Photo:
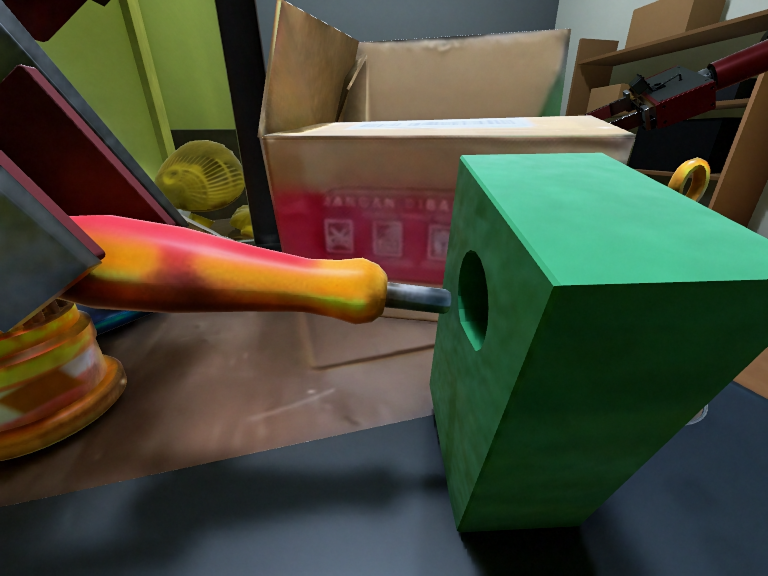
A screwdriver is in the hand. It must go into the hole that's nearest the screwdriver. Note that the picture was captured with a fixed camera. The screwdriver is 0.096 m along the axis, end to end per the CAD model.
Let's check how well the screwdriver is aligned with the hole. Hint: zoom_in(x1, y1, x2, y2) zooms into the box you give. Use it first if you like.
zoom_in(150, 180, 530, 560)
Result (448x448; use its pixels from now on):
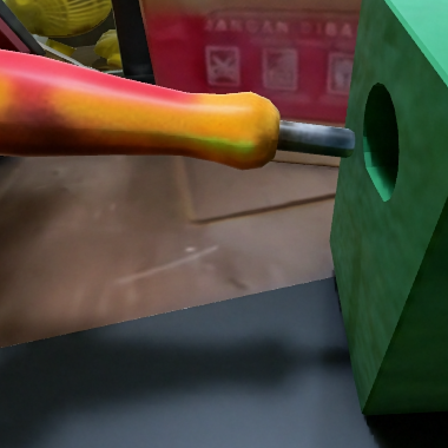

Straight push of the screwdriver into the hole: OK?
No. Swing the screwdriver's rear end 8° toward the bottom of the picture and 5° to the far side, pivoting on its leading end. Move the screwdriver 9.4 mm to the near side. Then push it straight in.

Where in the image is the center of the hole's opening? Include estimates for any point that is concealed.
(378, 142)

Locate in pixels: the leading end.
(351, 143)

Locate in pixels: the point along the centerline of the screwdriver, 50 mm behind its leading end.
(110, 115)

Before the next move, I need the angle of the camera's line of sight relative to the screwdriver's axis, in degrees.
73°

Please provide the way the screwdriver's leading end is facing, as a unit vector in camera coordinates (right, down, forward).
[0.99, 0.12, 0.10]

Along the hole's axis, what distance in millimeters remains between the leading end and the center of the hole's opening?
3.1 mm

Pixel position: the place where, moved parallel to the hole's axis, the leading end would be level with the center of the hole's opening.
(365, 143)
